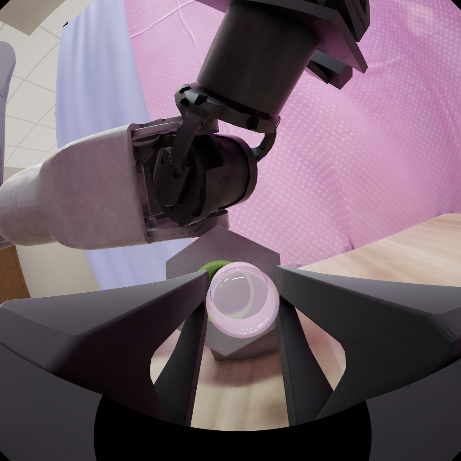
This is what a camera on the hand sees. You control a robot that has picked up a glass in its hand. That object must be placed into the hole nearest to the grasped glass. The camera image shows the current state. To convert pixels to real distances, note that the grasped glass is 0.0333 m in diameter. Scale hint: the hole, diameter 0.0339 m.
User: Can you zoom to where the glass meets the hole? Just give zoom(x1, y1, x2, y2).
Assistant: zoom(140, 180, 320, 360)
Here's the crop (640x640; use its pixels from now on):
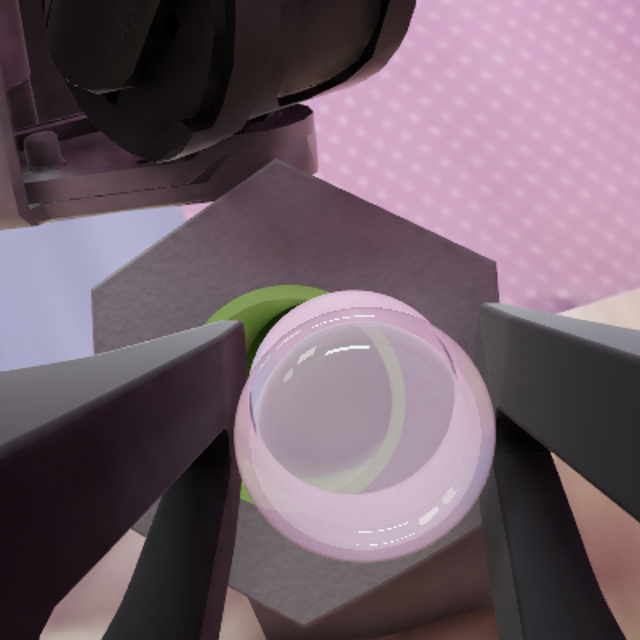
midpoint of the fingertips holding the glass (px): (359, 365)
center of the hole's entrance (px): (288, 400)
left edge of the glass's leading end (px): (248, 393)
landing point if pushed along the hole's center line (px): (356, 392)
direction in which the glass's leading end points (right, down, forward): [0.02, 0.20, 0.98]
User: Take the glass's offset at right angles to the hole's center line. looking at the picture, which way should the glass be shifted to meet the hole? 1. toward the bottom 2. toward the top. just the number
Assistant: 1
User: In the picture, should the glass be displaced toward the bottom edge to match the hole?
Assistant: Yes
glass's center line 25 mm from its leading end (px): (356, 409)
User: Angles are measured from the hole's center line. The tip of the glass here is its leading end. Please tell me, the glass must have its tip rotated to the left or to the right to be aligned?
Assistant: To the right.
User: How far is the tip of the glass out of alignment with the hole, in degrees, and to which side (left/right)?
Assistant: 8 degrees, left
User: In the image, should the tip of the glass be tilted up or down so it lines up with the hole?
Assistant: up
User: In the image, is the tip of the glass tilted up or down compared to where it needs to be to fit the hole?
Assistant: down
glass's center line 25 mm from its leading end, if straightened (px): (327, 416)
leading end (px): (353, 395)
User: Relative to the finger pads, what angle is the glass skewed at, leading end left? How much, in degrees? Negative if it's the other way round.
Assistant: 0
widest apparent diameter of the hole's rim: 204 px
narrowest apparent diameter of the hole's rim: 197 px
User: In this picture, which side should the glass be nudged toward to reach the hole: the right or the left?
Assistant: It should be nudged toward the left.
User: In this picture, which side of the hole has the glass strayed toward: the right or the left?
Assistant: It has strayed toward the right.
